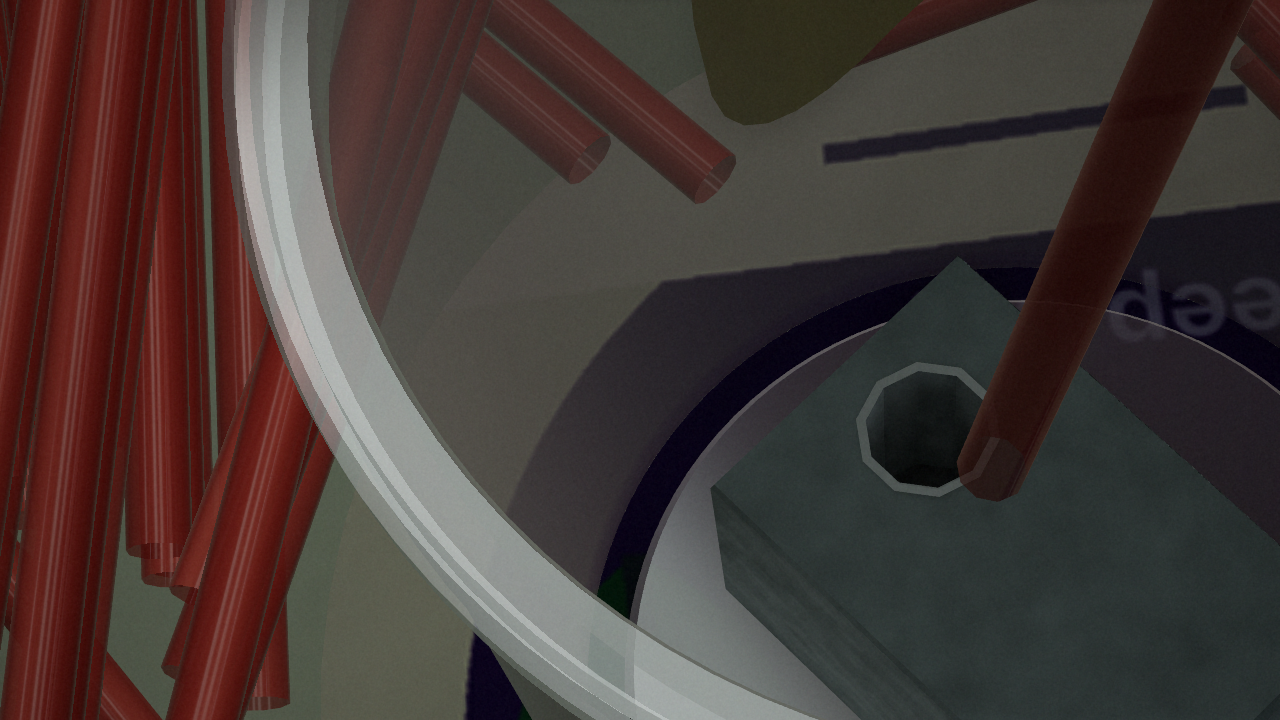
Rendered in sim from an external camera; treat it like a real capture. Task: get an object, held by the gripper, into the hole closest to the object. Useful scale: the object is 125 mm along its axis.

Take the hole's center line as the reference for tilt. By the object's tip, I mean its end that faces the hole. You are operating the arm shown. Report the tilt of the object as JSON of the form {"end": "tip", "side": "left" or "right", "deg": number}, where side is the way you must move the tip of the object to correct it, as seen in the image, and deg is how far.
{"end": "tip", "side": "right", "deg": 8}
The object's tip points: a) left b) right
a
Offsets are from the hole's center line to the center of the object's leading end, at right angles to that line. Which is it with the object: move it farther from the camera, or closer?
Move it farther from the camera, 3.7 mm.
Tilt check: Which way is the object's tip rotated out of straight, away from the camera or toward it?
The tip is rotated 3° toward the camera.
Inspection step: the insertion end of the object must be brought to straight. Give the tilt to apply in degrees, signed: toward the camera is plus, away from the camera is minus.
-3°
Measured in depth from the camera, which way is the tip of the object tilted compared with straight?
Toward the camera
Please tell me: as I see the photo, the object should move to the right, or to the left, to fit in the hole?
To the left
